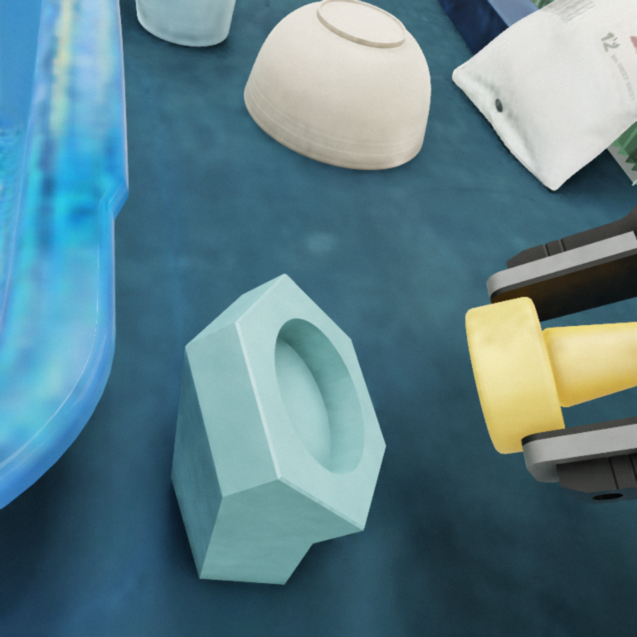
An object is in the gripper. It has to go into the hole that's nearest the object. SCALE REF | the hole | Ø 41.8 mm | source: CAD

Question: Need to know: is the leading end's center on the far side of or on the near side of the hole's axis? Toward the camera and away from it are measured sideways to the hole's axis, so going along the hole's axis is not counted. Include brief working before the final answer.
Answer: Leading end at [481, 380], hole at [323, 393]
Gap along the axis ≈ 34.1 mm
Pushed straight in, it lands at [370, 419]
Its miss has a component of 34.8 px to the far side
Scale that way ≈ 1.51 px/mm
Offset = 34.8 / 1.51 = 23.0 mm
Final answer: Far side

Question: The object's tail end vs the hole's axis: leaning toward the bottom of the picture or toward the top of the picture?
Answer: Down

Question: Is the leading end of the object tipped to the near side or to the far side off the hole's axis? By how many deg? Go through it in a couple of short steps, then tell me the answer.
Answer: If it were straight, the object would be seen about 79° from end-on
It's seen about 86° from end-on
Its tail end leans 86 - 79 = 7° to the far side, so its leading end points to the near side
Final answer: 7 degrees to the near side
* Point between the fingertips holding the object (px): [534, 372]
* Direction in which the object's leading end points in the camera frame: [-0.92, 0.22, 0.32]
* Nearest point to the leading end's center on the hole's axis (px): [445, 346]
